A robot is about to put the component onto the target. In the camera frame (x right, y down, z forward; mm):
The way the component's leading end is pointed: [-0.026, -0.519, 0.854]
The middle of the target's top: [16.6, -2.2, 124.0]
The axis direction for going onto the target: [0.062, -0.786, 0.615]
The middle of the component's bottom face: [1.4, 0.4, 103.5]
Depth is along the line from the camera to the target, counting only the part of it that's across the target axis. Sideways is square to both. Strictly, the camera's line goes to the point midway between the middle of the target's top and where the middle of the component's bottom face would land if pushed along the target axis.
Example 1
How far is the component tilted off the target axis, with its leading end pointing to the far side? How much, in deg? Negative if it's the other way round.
21
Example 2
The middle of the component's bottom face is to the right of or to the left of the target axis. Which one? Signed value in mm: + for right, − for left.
-13.5
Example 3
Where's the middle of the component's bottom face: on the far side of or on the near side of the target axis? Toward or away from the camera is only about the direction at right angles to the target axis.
Near side
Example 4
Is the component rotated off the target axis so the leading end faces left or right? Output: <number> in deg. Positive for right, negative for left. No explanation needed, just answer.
-6
